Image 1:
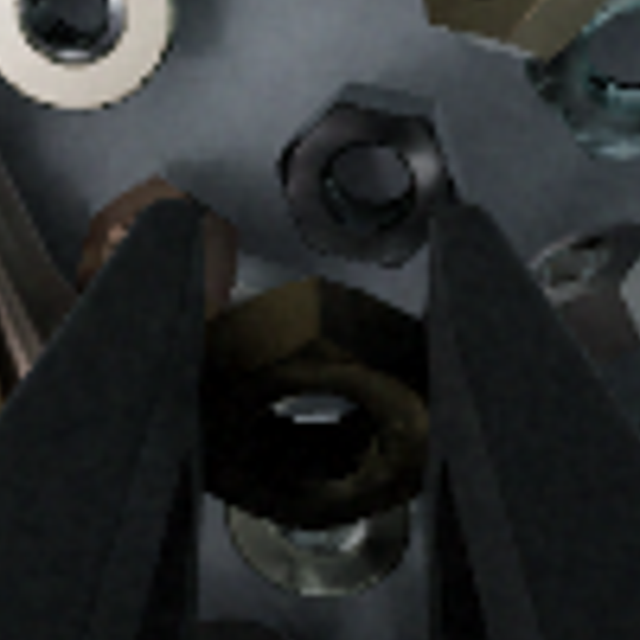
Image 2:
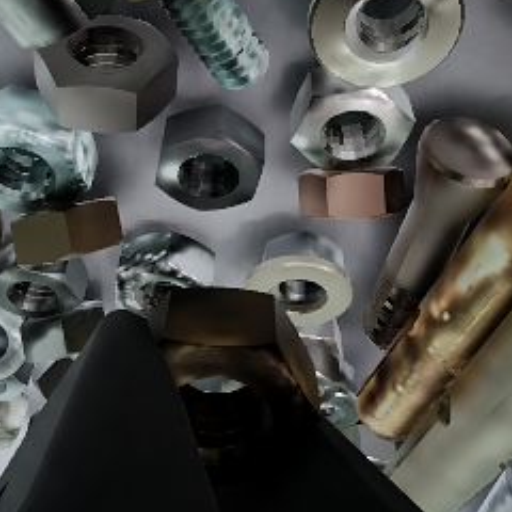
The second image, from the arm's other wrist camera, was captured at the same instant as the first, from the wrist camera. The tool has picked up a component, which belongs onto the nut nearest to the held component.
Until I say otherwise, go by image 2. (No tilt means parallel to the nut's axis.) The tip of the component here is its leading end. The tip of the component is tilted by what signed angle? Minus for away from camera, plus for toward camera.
-18°
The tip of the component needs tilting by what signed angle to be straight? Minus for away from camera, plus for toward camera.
+18°
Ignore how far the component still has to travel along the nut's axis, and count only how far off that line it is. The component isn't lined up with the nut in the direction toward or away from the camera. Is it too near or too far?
Too near
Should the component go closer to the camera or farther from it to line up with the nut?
Farther
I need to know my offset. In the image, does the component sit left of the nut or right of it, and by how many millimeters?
Right of it, 2.4 mm
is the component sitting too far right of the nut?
yes
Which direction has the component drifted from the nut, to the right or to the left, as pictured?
It has drifted to the right.
